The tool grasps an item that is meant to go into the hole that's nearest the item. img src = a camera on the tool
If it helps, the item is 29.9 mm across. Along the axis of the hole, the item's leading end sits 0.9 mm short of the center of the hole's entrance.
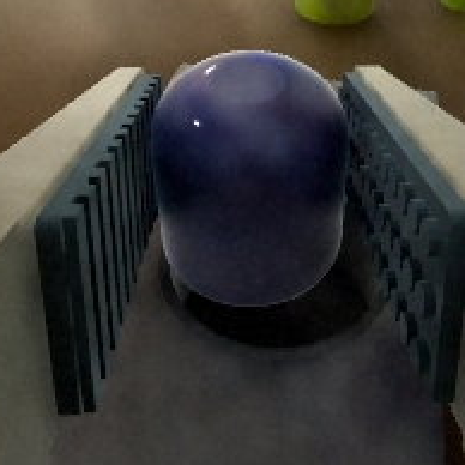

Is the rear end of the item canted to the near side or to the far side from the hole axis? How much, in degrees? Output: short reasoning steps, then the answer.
Bottom at [252, 235]
30 mm back along its center line: [248, 95]
If it were straight, that would be at [249, 86]
The difference has a component of 8.2 px to the near side
At about 3.9 px/mm, that's 8.2 / 3.9 = 2.1 mm
Its rear end leans asin(2.1 / 30) = 4° that way, so its bottom points to the far side
Final answer: 4° to the near side

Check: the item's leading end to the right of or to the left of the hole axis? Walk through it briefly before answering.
Bottom at [252, 235], hole at [277, 254]
Gap along the axis ≈ 0.9 mm
Pushed straight in, it lands at [252, 239]
Its miss has a component of 24.4 px left
Scale that way ≈ 5.92 px/mm
Offset = 24.4 / 5.92 = 4.1 mm
Final answer: Left

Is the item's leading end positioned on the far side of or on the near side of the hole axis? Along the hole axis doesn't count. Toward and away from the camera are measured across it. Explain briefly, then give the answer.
Bottom at [252, 235], hole at [277, 254]
Gap along the axis ≈ 0.9 mm
Pushed straight in, it lands at [252, 239]
Its miss has a component of 14.5 px to the far side
Scale that way ≈ 4.44 px/mm
Offset = 14.5 / 4.44 = 3.3 mm
Final answer: Far side

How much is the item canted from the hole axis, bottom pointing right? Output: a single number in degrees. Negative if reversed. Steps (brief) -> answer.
Bottom at [252, 235]
30 mm back along its center line: [248, 95]
If it were straight, that would be at [249, 86]
The difference has a component of 0.4 px left
At about 7.18 px/mm, that's 0.4 / 7.18 = 0.1 mm
Its rear end leans asin(0.1 / 30) = 0° that way
Final answer: 0
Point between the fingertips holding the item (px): [250, 129]
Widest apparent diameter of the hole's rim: 214 px
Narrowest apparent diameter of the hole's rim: 164 px
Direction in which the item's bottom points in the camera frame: [-0.01, 0.76, 0.65]
